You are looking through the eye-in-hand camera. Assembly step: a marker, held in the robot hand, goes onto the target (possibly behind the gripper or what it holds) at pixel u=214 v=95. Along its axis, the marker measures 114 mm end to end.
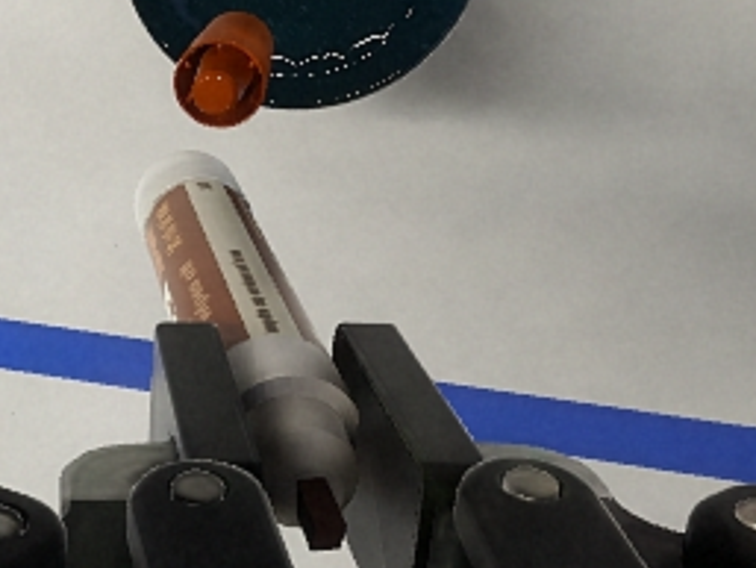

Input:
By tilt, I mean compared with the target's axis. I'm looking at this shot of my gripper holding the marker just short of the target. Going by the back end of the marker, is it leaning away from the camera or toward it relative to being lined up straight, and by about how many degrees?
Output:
Toward the camera, 14°
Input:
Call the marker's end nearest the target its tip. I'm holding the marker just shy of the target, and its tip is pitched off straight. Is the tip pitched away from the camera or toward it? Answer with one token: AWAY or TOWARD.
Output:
AWAY
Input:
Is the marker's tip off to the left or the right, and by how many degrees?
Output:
The left, 13°
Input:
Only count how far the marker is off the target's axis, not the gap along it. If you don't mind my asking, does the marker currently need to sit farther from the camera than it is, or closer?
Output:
closer
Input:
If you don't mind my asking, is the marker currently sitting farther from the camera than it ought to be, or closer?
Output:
farther
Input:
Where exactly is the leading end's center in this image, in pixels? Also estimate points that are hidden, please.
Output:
(186, 200)
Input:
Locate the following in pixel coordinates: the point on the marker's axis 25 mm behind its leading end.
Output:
(206, 248)
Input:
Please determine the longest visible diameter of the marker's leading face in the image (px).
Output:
106
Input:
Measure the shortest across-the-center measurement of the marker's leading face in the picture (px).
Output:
99
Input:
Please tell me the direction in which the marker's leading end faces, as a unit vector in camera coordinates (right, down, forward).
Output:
[-0.02, -0.39, 0.92]
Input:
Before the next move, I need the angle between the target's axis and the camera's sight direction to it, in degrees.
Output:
22
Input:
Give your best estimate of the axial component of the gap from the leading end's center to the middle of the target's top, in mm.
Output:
37
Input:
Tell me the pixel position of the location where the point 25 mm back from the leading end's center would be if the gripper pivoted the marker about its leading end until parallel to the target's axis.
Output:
(157, 267)
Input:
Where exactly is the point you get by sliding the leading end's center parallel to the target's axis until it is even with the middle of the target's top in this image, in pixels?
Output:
(221, 120)
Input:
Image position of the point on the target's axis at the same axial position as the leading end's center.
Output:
(178, 172)
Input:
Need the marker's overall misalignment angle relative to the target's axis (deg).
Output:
19
